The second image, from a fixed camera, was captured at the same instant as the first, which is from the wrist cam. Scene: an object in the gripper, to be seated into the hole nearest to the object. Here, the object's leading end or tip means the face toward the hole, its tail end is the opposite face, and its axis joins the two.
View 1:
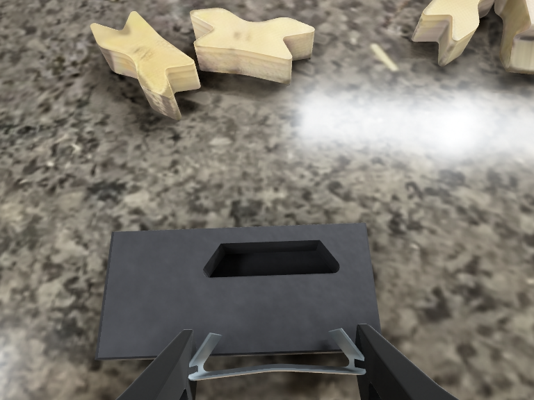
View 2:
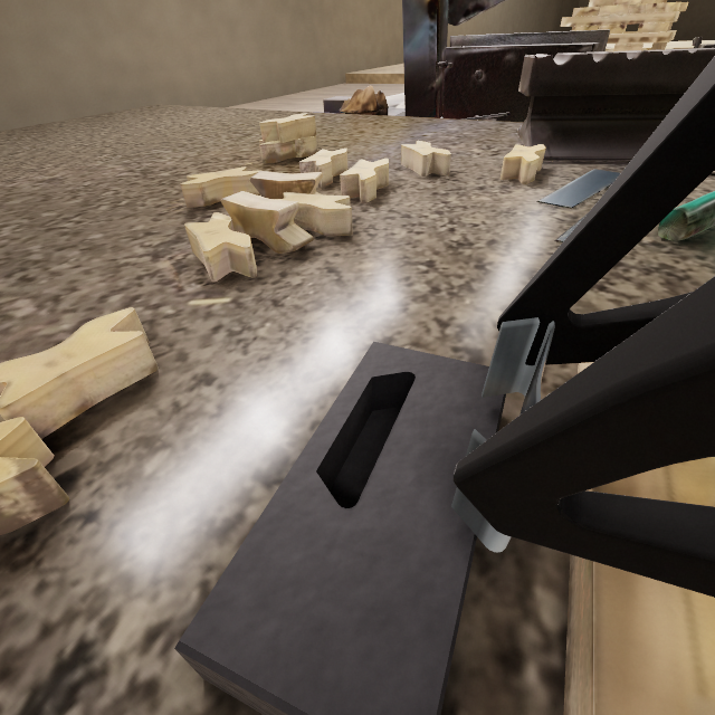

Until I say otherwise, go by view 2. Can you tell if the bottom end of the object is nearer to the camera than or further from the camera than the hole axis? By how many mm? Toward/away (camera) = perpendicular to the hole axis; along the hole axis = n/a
nearer, 5.4 mm

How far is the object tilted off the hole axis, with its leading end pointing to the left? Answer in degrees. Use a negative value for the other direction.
3

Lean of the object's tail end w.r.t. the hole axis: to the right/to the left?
right
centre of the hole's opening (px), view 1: (270, 258)
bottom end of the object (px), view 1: (275, 351)
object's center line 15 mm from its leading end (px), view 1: (276, 353)
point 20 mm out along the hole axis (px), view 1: (270, 241)
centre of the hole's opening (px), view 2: (368, 424)
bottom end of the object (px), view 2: (493, 451)
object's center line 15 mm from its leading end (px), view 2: (508, 406)
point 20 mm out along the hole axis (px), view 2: (366, 365)
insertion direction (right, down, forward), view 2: [0.04, 0.78, 0.62]
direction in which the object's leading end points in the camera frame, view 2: [-0.01, 0.77, 0.64]
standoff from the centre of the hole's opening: 2.7 mm
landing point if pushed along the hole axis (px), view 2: (491, 459)
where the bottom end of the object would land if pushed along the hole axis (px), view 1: (275, 352)
